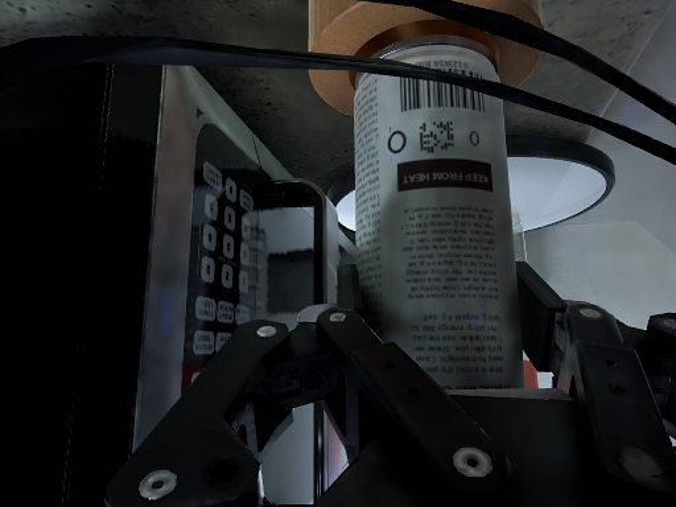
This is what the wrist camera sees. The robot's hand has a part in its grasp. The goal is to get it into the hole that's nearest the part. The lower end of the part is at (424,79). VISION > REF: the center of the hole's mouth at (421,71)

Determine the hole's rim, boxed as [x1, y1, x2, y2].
[348, 19, 498, 109]

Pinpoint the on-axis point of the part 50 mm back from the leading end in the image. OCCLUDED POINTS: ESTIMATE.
(430,206)

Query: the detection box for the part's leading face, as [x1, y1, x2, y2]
[355, 33, 497, 113]

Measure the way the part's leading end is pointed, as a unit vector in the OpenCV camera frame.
[0.00, -0.98, 0.19]

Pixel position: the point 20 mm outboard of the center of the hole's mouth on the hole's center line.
(424,118)

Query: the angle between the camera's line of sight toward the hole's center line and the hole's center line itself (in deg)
56.7°

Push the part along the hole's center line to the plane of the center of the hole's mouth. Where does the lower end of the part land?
(424,66)

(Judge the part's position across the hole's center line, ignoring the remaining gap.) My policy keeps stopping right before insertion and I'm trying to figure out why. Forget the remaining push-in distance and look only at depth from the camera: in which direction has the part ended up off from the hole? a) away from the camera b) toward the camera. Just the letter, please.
b

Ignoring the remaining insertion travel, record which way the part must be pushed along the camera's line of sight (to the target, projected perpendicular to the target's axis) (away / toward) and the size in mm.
Away, 3 mm

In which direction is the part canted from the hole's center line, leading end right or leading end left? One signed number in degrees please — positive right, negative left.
+0.5

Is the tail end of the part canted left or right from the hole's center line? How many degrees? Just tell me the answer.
left, 0.5°
